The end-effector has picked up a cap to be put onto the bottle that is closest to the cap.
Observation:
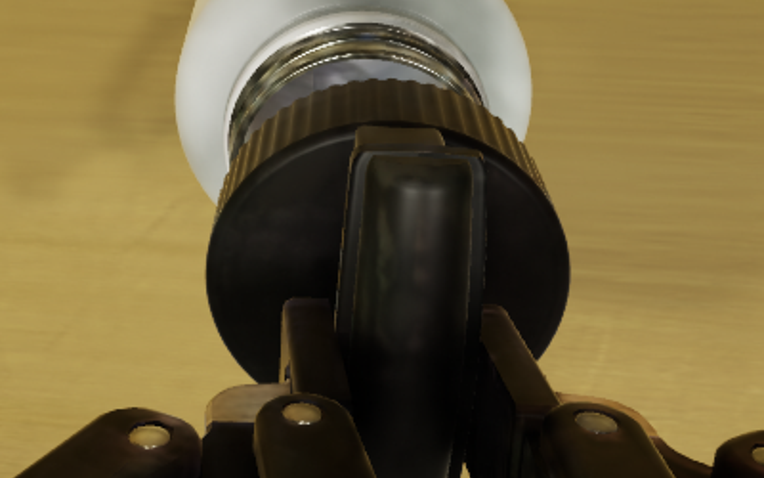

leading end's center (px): (378, 229)
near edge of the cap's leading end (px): (359, 77)
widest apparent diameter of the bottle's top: 263 px
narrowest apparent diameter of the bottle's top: 232 px
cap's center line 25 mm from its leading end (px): (384, 296)
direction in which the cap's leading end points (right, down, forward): [0.11, -0.45, 0.89]
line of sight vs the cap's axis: 30 deg
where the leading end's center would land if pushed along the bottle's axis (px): (372, 185)

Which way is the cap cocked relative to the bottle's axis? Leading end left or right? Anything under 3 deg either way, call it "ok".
ok

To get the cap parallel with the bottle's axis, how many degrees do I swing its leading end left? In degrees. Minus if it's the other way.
1

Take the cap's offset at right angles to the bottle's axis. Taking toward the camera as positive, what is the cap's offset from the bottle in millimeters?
-3.1 mm

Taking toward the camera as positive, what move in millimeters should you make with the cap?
3.1 mm

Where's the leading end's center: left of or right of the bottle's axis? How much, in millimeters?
2.4 mm right

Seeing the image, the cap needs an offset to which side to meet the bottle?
The left
